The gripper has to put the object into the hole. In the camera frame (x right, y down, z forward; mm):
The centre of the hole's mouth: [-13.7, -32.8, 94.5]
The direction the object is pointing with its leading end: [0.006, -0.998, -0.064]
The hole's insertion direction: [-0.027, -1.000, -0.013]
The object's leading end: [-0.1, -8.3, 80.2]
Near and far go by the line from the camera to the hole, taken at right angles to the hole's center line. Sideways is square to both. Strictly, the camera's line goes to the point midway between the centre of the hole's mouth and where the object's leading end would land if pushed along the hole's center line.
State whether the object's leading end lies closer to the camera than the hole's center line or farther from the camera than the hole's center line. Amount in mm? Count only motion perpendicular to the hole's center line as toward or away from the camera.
15.5 mm closer
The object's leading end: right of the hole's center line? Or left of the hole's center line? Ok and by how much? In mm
11.8 mm right
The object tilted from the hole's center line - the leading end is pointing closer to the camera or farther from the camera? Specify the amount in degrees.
3° closer
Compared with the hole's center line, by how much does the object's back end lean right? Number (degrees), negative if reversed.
-2
